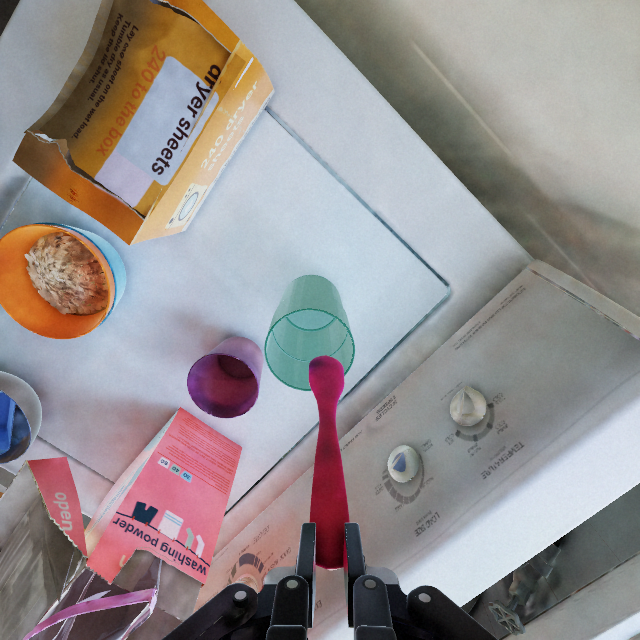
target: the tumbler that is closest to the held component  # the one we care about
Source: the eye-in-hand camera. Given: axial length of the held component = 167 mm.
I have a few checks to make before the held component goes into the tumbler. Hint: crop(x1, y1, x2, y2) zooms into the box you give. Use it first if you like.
crop(200, 250, 410, 460)
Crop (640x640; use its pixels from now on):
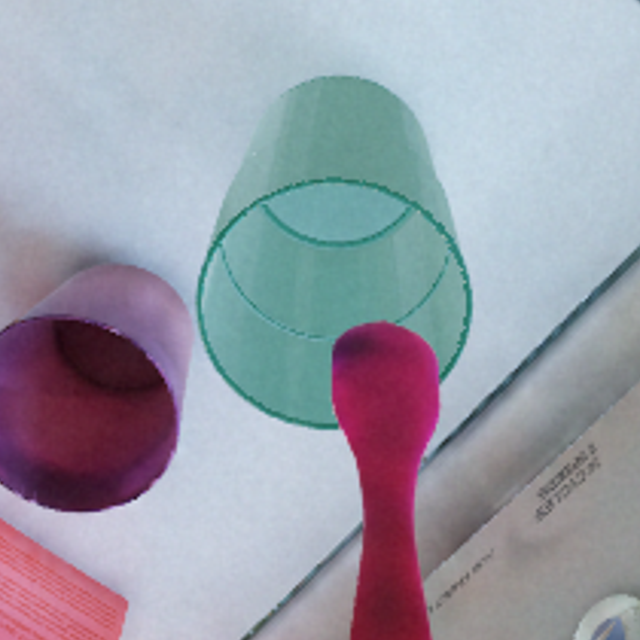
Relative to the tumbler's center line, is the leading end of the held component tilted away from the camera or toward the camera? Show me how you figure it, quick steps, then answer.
Leading end at (384, 324)
50 mm back along its center line: (387, 444)
If it were straight, that would be at (389, 418)
The difference has a component of 27.8 px away from the camera
At about 3.77 px/mm, that's 27.8 / 3.77 = 7.4 mm
Its tail end leans asin(7.4 / 50) = 9° that way, so its leading end points toward the camera
So: Toward
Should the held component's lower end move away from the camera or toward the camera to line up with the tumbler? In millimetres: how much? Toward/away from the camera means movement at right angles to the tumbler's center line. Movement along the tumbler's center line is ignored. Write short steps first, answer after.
Leading end at (384, 324), tumbler at (334, 309)
Gap along the axis ≈ 10.8 mm
Pushed straight in, it lands at (383, 308)
Its miss has a component of 1.0 px toward the camera
Scale that way ≈ 3.25 px/mm
Offset = 1.0 / 3.25 = 0.3 mm
So: Away, 0.3 mm
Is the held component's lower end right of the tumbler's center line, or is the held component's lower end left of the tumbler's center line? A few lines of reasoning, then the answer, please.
Leading end at (384, 324), tumbler at (334, 309)
Gap along the axis ≈ 10.8 mm
Pushed straight in, it lands at (383, 308)
Its miss has a component of 48.9 px right
Scale that way ≈ 3.57 px/mm
Offset = 48.9 / 3.57 = 13.7 mm
So: Right
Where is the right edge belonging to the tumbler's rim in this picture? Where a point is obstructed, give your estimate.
(465, 307)
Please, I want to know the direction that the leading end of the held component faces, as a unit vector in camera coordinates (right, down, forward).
[0.00, -0.48, 0.88]
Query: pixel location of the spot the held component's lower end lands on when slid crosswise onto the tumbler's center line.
(333, 326)
